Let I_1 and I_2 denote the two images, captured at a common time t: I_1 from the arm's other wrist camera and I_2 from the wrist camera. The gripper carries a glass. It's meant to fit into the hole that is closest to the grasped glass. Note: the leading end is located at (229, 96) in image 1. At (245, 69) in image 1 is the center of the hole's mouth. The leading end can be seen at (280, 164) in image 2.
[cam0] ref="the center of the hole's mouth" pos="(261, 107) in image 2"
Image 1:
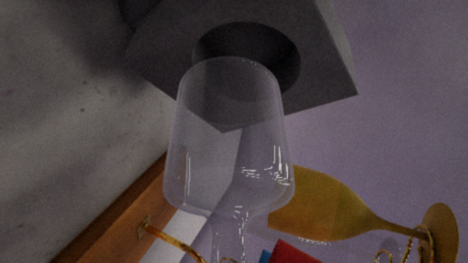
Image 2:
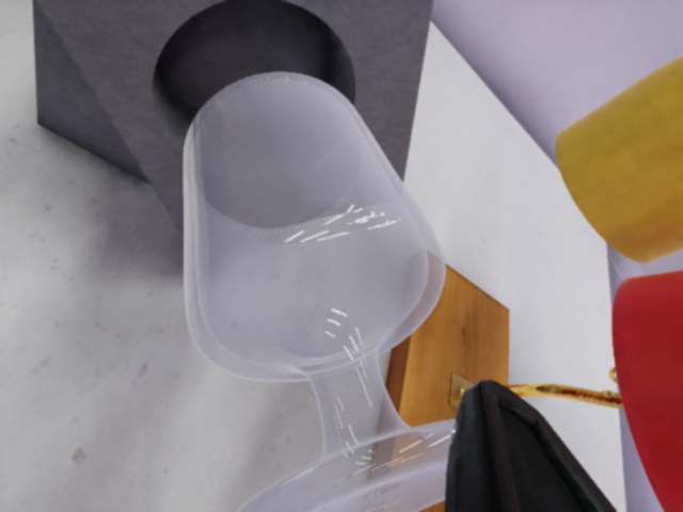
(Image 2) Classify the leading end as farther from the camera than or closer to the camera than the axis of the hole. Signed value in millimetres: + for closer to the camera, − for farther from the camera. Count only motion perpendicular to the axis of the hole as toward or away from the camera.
-12.9
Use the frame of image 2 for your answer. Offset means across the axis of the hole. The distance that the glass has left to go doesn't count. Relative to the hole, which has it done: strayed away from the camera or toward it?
away
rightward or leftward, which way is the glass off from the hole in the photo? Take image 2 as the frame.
rightward
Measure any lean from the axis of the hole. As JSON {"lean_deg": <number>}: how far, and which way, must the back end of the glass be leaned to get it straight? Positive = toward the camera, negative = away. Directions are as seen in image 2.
{"lean_deg": -9}
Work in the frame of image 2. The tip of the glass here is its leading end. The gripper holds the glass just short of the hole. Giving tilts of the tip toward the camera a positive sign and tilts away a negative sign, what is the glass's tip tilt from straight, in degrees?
-9°
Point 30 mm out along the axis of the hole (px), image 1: (241, 104)
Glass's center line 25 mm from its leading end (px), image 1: (229, 126)
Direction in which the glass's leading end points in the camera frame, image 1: [-0.01, -0.82, 0.57]
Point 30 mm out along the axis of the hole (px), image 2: (277, 161)
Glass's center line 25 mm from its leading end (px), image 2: (293, 205)
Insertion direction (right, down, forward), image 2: [-0.28, -0.80, 0.53]
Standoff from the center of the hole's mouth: 17.8 mm
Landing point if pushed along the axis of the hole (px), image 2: (271, 134)
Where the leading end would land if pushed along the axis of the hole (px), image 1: (232, 77)
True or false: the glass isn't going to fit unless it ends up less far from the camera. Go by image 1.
True
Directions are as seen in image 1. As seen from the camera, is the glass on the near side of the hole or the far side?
far
